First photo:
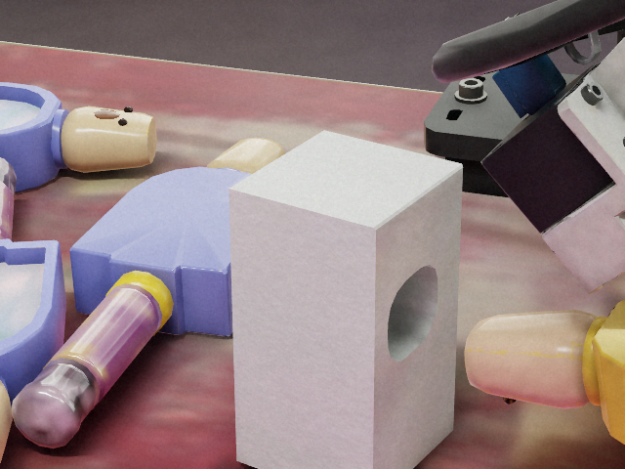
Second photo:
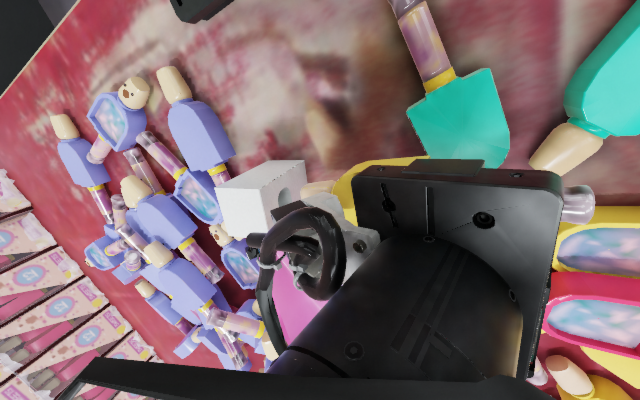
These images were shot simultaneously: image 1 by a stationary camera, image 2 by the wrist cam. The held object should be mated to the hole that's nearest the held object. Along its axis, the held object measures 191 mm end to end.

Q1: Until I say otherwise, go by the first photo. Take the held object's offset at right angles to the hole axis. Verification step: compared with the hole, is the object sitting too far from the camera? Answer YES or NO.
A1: YES
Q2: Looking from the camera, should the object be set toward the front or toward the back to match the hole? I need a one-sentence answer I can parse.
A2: It should be set toward the front.
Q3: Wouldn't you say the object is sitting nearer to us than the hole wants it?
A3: No
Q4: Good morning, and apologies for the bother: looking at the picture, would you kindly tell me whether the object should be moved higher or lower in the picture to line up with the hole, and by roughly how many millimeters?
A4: Higher, by 5.7 mm
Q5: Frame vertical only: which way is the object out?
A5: Toward the bottom
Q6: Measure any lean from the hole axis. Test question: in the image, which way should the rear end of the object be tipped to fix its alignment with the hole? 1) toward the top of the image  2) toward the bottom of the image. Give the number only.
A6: 2
